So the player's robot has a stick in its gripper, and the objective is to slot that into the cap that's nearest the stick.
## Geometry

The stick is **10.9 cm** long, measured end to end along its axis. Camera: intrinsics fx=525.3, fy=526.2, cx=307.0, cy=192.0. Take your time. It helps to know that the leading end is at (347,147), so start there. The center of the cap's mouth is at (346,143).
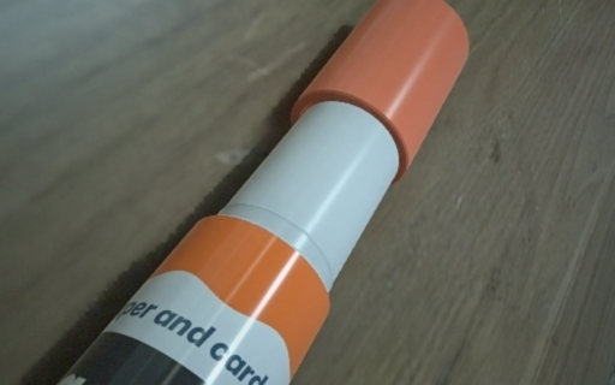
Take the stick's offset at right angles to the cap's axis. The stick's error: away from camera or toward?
Toward the camera.
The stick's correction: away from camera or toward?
Away from the camera.
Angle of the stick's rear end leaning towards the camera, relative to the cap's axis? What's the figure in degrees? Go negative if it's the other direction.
7
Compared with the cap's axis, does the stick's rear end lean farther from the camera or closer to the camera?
closer
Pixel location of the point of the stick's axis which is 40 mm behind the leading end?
(228,316)
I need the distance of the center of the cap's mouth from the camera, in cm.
10.2 cm
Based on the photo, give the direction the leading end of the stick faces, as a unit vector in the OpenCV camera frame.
[0.46, -0.65, 0.61]
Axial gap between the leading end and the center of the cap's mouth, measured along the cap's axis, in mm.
1.9 mm
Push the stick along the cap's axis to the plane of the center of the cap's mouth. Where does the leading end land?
(351,141)
